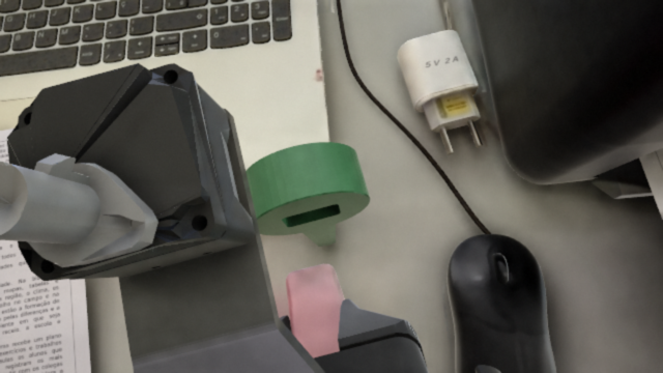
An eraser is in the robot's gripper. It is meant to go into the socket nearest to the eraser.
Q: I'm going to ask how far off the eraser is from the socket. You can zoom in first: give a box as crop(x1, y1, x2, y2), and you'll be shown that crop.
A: crop(210, 140, 440, 370)
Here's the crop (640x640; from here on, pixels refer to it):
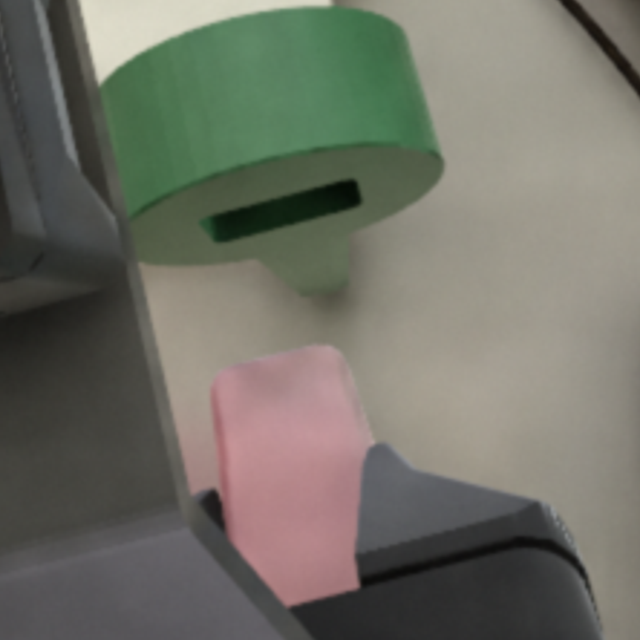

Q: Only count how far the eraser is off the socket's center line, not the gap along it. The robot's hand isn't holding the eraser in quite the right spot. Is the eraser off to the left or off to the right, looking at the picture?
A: It's off to the left.

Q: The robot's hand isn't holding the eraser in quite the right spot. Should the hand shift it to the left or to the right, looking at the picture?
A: It should shift it to the right.

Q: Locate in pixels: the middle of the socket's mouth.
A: (283, 212)

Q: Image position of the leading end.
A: (275, 358)

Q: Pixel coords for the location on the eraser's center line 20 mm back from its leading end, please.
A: (303, 481)

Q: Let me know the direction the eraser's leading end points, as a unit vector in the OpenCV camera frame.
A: [-0.24, -0.92, 0.31]

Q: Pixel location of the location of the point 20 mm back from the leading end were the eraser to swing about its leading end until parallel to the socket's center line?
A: (303, 481)

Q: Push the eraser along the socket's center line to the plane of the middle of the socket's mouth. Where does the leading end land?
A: (243, 220)

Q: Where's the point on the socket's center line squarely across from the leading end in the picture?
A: (316, 349)
